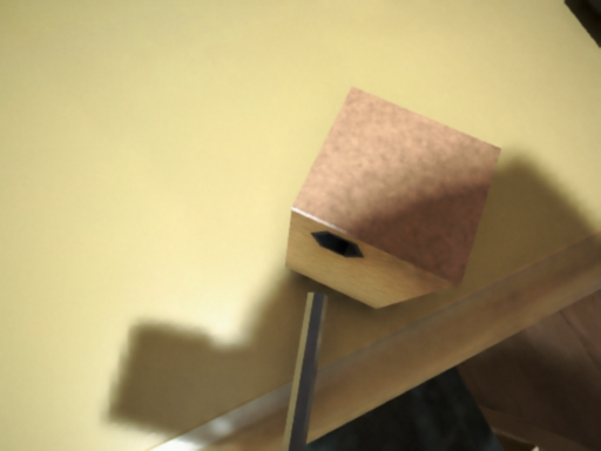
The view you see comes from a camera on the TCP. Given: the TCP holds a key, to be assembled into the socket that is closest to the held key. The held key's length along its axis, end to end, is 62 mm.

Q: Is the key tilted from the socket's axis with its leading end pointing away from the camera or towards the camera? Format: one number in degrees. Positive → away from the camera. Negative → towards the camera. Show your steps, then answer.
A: If it were straight, the key would be seen about 81° from end-on
It's seen about 81° from end-on
Its back end leans 81 - 81 = 0°
Final answer: 0
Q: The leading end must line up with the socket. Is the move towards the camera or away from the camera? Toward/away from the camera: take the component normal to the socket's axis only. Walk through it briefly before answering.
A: Leading end at [318, 294], socket at [337, 245]
Gap along the axis ≈ 10.7 mm
Pushed straight in, it lands at [336, 251]
Its miss has a component of 5.6 px away from the camera
Scale that way ≈ 1.33 px/mm
Offset = 5.6 / 1.33 = 4.2 mm
Final answer: Towards
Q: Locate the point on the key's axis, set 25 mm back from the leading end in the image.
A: [297, 423]
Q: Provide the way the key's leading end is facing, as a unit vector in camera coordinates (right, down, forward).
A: [0.18, -0.92, 0.34]
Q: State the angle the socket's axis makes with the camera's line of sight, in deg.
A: 73°
